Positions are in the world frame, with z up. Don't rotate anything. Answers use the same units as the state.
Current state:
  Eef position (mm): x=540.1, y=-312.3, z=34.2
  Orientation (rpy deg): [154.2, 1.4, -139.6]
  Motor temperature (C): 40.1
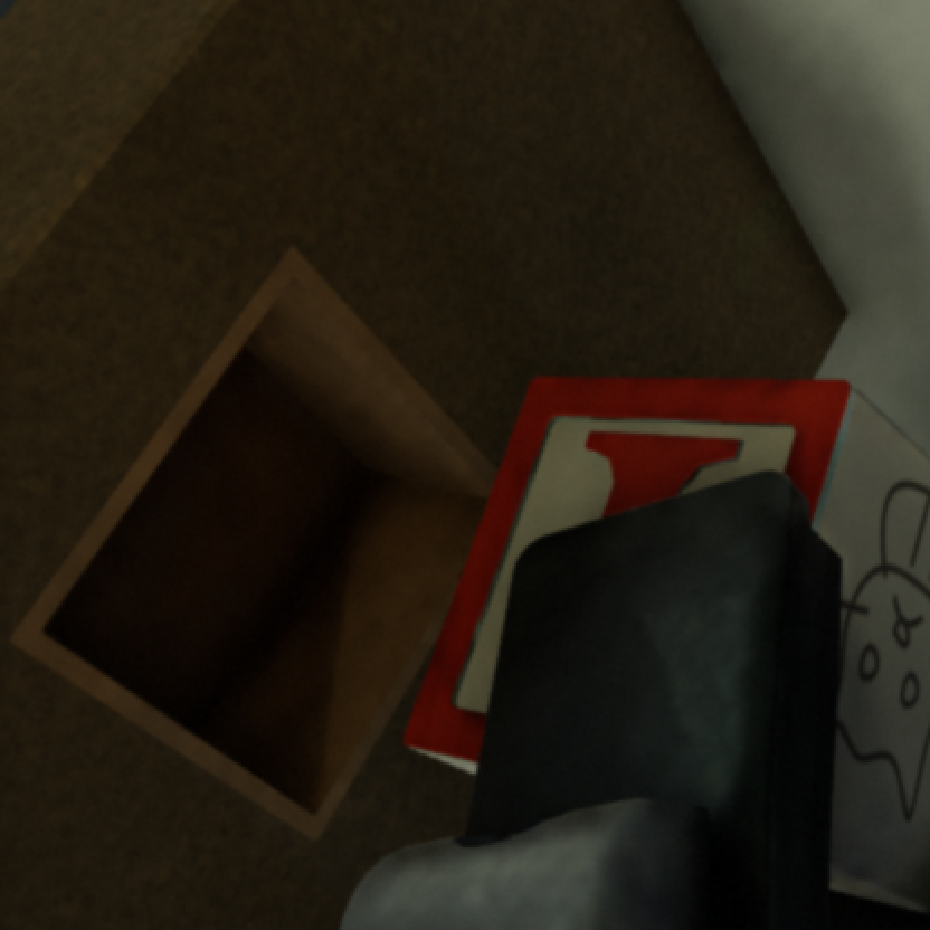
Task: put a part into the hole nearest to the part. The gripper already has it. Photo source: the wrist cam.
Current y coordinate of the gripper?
-312.3 mm
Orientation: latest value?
[154.2, 1.4, -139.6]
